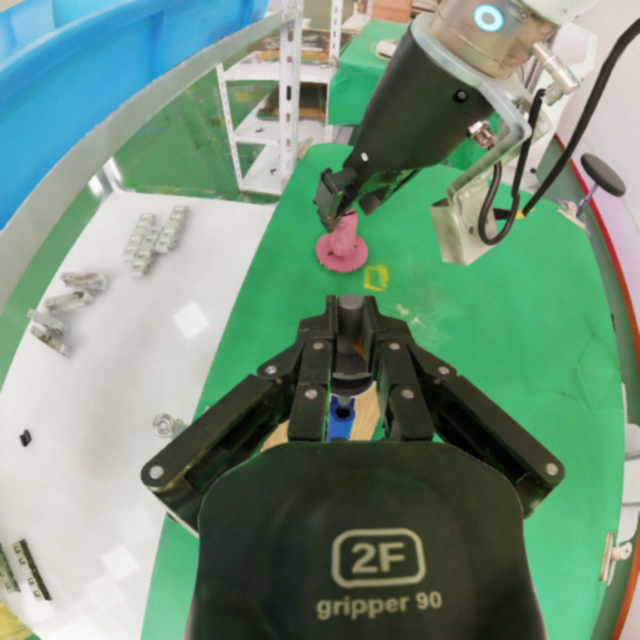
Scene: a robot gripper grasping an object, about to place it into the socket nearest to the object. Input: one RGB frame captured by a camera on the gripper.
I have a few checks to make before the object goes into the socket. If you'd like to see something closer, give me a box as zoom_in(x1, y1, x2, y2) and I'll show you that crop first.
zoom_in(280, 350, 380, 450)
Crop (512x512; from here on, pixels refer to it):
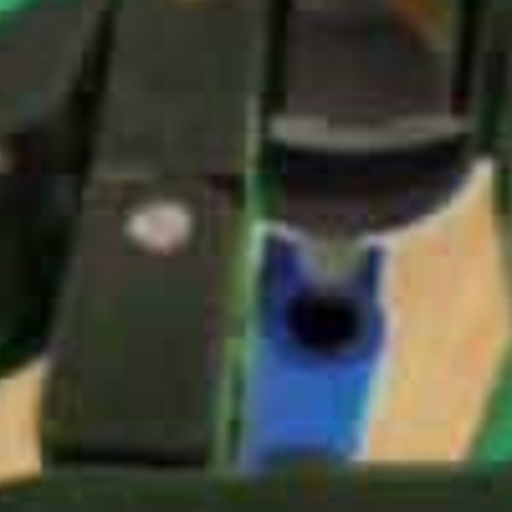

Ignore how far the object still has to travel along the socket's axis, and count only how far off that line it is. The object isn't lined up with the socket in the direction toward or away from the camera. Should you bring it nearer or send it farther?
Nearer

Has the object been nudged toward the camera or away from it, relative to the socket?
Away from it

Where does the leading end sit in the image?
(328, 265)

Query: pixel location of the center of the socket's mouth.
(321, 320)

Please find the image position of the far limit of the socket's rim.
(327, 294)

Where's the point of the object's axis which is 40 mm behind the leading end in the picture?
(344, 38)

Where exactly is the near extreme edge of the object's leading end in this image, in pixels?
(323, 289)

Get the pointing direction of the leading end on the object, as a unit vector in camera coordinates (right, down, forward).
[0.01, 0.81, 0.59]

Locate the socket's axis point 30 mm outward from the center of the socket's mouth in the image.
(357, 161)

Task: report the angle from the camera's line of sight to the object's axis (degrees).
39°

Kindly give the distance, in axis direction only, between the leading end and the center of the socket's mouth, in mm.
5.1 mm

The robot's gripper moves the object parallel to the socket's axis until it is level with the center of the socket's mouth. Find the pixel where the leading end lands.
(323, 290)

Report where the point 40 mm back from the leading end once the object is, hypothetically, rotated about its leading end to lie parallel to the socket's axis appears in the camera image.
(379, 36)
